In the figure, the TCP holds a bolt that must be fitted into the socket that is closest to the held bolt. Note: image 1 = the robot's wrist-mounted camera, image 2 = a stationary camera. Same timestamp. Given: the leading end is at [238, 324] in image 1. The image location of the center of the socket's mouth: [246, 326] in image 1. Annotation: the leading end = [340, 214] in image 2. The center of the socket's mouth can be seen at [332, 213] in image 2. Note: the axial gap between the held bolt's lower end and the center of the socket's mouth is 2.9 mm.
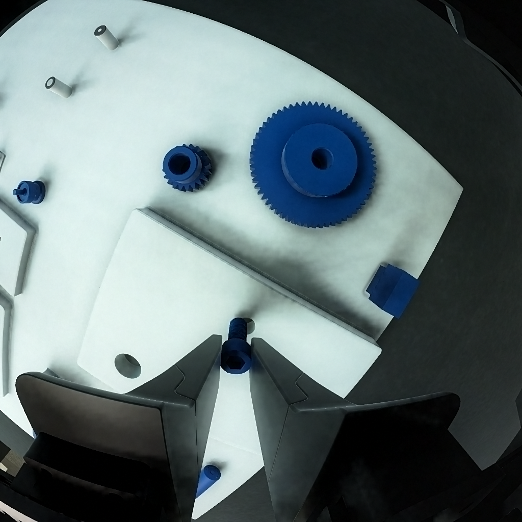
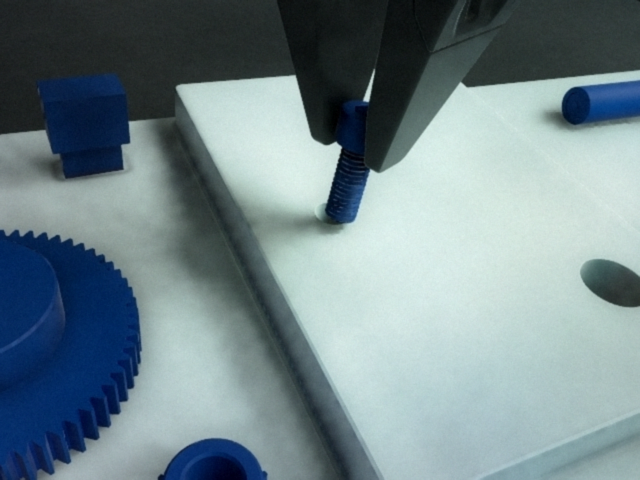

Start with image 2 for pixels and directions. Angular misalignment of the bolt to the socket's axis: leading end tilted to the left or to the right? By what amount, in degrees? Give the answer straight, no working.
4 degrees left

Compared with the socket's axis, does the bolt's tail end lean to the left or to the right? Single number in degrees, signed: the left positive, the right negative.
-4
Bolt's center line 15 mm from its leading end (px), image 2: [354, 163]
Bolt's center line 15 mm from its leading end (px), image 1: [236, 342]

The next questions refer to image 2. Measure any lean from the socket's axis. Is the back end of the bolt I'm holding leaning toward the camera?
No.
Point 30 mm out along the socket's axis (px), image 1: [245, 358]
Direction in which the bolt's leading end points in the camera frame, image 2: [-0.21, 0.80, 0.56]
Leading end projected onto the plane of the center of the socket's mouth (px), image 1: [238, 321]
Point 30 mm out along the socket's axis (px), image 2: [351, 111]
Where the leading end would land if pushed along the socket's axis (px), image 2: [338, 223]

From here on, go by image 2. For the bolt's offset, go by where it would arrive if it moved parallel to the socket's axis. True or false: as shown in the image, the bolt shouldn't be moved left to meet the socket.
False

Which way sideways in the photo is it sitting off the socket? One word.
right
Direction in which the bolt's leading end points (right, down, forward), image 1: [-0.03, -0.32, 0.95]

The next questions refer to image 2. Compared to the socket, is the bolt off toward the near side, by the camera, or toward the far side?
Toward the near side, 3.9 mm.

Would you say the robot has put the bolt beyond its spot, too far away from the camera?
No
